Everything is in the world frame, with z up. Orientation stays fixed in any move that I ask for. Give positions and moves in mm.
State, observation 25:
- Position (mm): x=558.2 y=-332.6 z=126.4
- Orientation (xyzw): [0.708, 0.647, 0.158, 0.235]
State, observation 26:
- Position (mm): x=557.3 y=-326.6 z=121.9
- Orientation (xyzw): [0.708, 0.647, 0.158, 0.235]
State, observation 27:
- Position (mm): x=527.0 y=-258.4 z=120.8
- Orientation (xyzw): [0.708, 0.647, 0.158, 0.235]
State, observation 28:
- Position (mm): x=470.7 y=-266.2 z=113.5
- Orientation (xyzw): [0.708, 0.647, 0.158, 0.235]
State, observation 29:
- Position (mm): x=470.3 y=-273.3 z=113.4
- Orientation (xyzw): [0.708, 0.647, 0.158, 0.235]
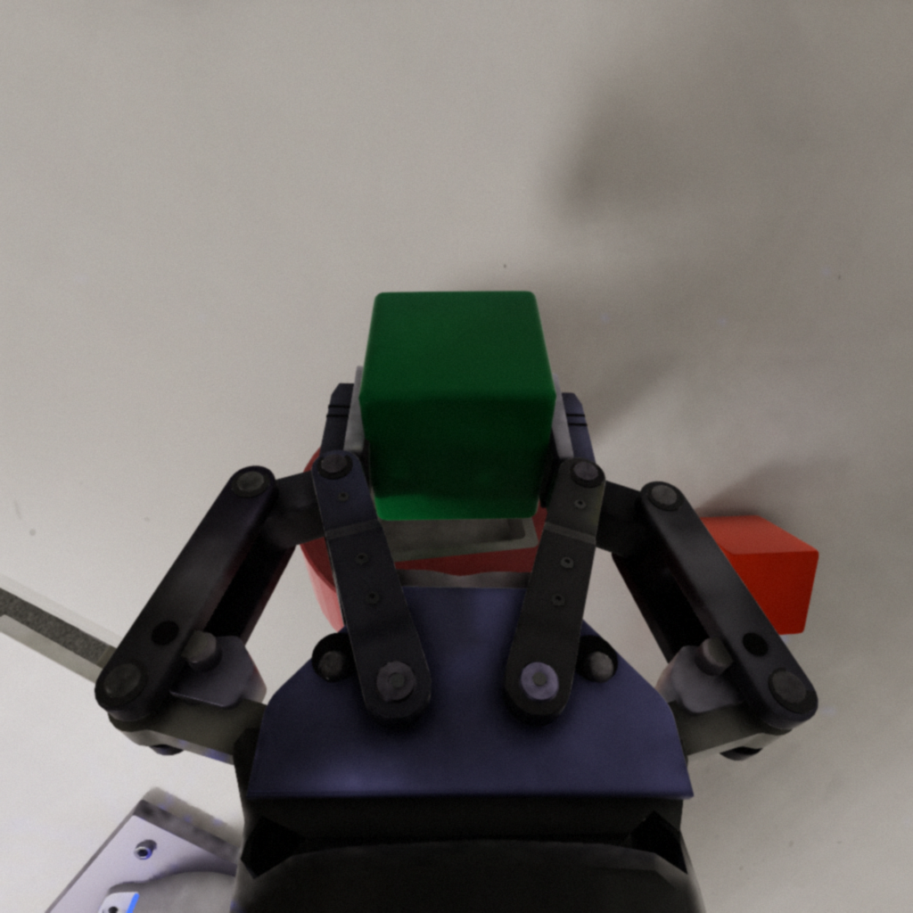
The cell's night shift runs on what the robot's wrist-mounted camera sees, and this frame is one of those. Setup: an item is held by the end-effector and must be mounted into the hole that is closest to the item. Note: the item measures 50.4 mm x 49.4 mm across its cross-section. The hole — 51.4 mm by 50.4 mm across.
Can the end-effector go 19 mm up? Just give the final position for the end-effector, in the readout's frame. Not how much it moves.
x=470.3 y=-273.3 z=132.4
